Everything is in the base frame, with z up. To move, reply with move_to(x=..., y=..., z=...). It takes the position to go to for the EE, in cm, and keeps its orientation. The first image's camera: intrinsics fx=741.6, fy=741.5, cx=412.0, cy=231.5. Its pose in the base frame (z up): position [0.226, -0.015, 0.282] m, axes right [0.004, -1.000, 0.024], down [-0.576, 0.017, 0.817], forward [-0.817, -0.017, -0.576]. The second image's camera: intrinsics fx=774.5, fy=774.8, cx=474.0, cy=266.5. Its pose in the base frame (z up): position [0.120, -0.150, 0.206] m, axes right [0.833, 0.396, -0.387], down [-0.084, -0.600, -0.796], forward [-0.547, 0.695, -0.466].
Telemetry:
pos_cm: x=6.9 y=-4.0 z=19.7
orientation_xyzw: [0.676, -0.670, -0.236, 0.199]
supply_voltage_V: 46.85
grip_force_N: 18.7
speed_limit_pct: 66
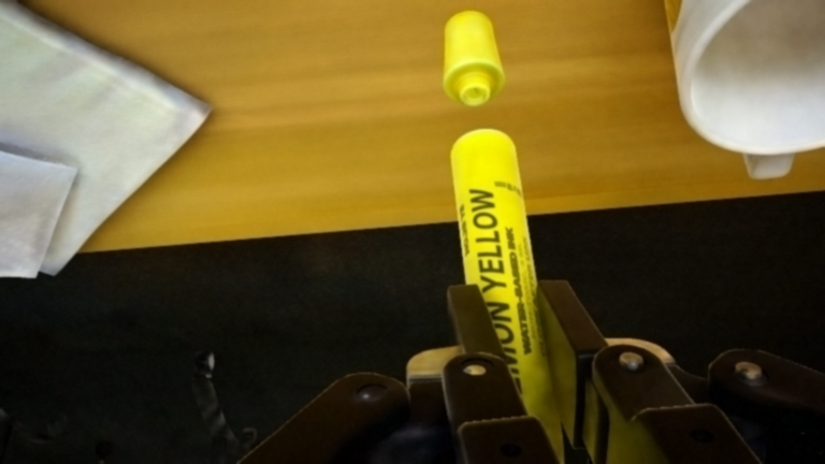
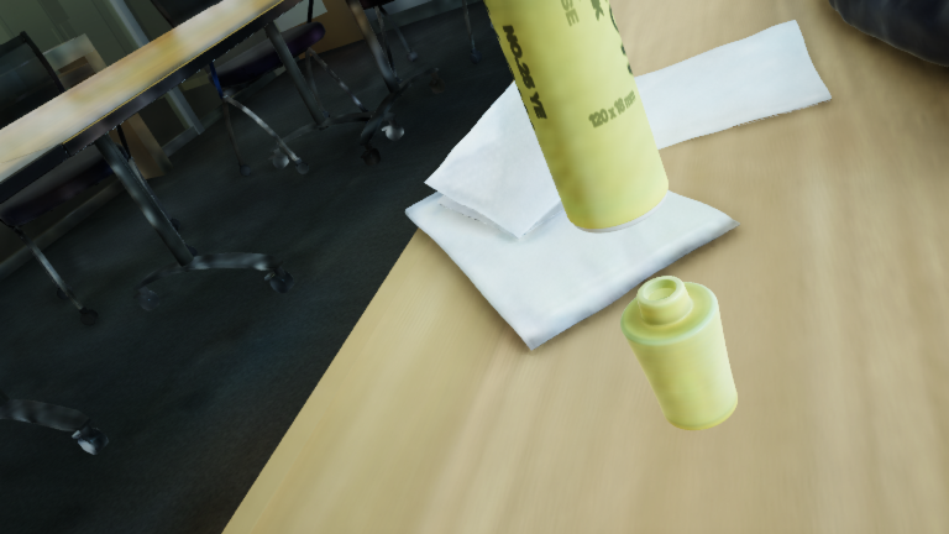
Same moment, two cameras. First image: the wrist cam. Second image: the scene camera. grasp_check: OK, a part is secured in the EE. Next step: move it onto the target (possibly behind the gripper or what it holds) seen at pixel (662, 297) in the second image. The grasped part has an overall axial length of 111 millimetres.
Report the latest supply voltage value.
46.85 V
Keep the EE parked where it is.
move_to(x=6.9, y=-4.0, z=19.7)
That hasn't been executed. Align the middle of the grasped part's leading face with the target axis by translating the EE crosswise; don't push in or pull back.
move_to(x=7.1, y=-3.9, z=19.7)
